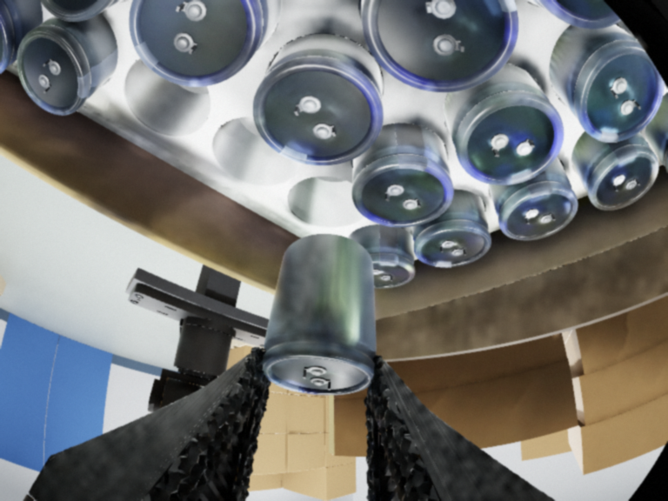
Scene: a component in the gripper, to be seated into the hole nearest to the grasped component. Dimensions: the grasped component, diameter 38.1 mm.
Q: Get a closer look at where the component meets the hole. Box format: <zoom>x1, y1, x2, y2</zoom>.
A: <zoom>130, 100, 500, 470</zoom>
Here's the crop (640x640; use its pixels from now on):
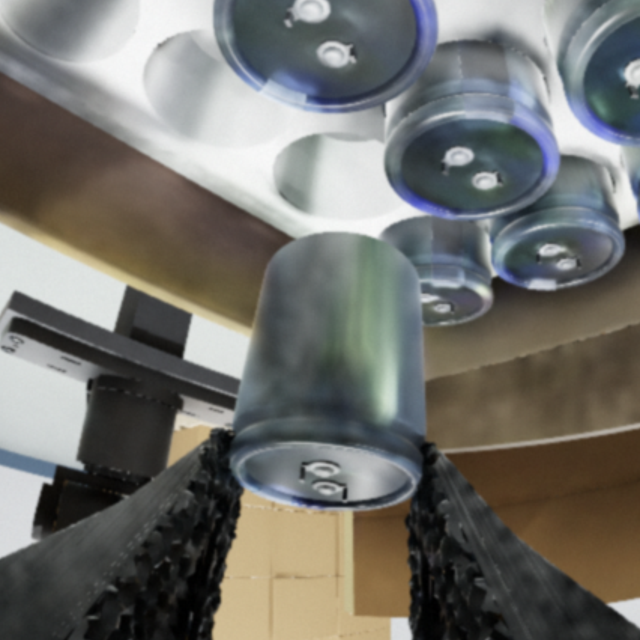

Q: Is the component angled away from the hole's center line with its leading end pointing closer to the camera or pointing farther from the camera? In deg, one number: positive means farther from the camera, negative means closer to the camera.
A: 15

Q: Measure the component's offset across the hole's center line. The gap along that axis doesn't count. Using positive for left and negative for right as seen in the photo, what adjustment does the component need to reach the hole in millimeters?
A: +3 mm

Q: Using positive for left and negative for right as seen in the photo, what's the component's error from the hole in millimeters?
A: -3 mm

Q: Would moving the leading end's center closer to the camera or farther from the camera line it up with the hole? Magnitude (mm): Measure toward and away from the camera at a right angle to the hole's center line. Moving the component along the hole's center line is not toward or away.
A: Farther, 2 mm

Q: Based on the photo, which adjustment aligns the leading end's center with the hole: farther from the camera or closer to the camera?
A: Farther

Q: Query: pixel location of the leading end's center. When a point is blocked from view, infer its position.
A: (342, 286)

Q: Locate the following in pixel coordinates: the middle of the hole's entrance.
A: (341, 181)

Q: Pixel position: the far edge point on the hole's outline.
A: (337, 220)

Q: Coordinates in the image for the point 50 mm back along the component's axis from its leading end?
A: (324, 483)

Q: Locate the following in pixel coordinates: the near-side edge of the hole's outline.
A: (346, 133)

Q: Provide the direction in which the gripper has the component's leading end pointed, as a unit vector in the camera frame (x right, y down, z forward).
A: [0.05, -0.71, 0.71]

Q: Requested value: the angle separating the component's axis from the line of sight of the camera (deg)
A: 48°

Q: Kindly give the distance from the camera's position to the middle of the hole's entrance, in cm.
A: 14.5 cm

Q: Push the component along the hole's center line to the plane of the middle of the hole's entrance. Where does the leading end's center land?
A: (353, 178)

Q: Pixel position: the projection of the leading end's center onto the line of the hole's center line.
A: (328, 288)

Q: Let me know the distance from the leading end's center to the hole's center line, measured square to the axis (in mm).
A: 4 mm

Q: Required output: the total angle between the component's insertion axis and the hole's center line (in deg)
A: 15°
